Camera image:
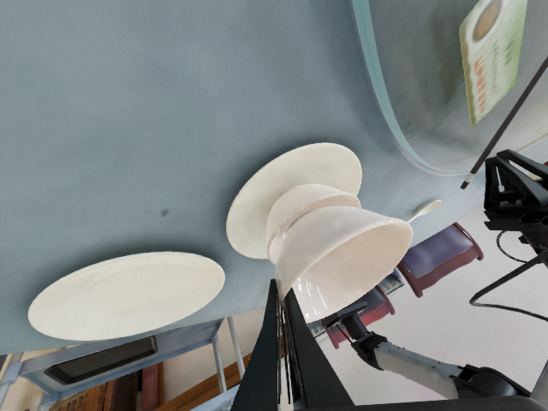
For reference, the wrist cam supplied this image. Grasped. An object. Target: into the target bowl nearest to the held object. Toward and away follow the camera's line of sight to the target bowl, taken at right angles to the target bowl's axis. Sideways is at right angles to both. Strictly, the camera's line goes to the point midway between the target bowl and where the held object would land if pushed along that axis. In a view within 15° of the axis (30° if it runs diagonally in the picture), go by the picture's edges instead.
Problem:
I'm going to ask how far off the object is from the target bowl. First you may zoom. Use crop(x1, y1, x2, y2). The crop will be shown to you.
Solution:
crop(120, 90, 370, 340)
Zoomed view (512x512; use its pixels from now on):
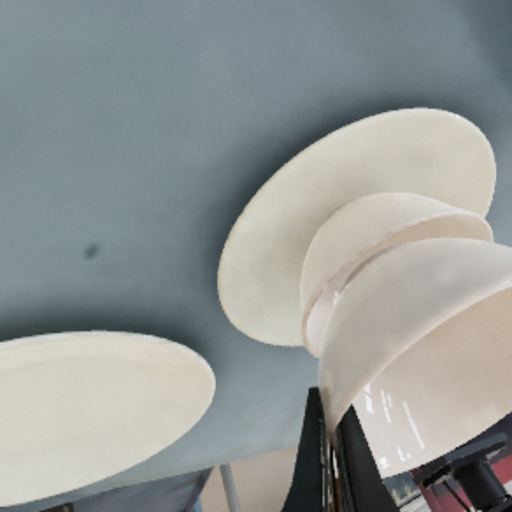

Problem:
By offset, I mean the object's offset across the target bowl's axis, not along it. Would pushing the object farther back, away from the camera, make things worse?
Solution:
No

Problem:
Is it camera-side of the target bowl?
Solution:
Yes.

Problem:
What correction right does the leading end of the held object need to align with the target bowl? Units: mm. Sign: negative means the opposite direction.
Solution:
2.6

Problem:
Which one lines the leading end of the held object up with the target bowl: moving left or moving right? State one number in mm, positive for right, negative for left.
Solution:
2.6

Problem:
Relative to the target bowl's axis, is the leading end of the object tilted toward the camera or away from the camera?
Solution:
Away

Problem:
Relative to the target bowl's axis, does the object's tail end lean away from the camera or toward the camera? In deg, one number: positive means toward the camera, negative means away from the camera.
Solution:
5.9
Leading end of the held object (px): (387, 286)
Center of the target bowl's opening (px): (401, 297)
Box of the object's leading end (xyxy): [336, 241, 434, 326]
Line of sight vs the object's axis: 55.8 deg
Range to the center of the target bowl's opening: 20.4 cm
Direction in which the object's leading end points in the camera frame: [-0.38, -0.57, 0.73]
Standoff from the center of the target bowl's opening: 5.0 mm
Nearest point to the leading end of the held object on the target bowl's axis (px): (406, 304)
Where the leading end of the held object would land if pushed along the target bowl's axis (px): (381, 279)
